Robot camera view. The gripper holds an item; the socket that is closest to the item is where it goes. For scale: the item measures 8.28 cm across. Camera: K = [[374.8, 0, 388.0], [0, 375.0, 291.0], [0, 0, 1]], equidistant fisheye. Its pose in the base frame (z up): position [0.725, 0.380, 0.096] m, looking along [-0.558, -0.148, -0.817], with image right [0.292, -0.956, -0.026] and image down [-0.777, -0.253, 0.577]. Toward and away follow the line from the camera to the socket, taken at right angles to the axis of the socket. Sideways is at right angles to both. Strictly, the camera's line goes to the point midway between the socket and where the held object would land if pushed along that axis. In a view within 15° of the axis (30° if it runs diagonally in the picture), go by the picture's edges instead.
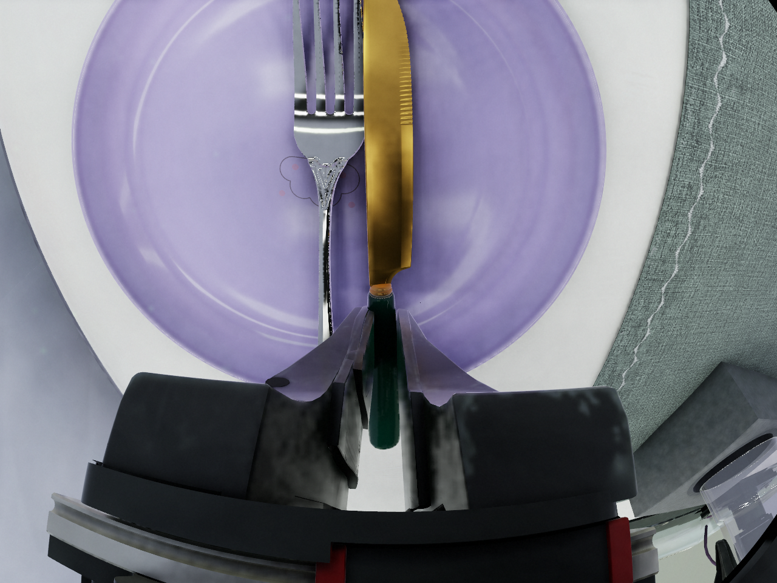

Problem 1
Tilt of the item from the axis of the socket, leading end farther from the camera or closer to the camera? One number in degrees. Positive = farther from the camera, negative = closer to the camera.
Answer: -2.7
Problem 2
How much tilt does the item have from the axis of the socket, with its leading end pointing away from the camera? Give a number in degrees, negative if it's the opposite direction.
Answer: -2.7
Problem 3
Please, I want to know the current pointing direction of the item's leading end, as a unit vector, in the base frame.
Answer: [0.05, 0.03, -1.00]
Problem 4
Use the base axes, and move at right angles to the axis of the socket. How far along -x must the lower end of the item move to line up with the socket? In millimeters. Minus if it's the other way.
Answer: 3.5
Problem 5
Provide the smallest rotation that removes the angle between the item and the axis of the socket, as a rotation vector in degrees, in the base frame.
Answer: [-2, 3, 0]
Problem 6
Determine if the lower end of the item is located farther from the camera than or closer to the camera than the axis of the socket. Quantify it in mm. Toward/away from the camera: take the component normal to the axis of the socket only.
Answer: Can't tell exactly from this view: probably between 3.0 mm closer and 15.0 mm farther. A closer look or another angle would help.
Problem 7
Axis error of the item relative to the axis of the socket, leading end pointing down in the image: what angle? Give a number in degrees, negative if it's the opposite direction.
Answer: -2.0
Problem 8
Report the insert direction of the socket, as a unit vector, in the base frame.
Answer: [0.00, 0.00, -1.00]
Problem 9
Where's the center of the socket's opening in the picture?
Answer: (734, 465)
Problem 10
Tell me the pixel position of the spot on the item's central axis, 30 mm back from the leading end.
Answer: (752, 495)
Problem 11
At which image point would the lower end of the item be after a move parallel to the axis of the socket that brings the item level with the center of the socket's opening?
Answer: (738, 462)
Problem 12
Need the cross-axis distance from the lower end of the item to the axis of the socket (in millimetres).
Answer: 4.9 mm
